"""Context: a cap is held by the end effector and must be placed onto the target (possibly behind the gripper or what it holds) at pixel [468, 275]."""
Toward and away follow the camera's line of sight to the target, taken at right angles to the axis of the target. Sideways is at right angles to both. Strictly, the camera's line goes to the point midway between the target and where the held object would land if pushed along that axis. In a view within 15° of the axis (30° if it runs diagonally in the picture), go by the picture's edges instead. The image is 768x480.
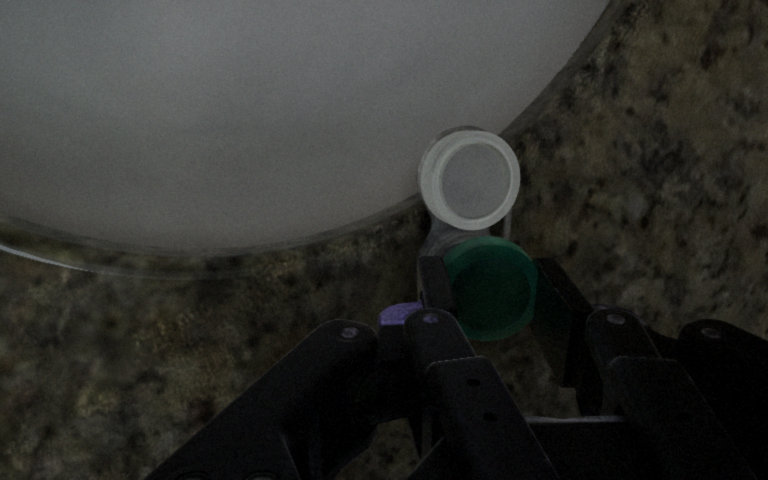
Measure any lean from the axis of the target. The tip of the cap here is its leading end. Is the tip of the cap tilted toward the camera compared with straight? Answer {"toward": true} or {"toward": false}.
{"toward": false}
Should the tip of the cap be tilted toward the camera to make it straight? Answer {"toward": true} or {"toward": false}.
{"toward": true}
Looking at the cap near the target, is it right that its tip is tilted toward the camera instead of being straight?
No
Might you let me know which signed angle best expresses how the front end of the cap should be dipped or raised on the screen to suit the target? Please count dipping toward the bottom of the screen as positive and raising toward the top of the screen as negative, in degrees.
+15°
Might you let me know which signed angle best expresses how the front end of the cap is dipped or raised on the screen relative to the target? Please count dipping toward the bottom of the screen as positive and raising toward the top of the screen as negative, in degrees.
-15°
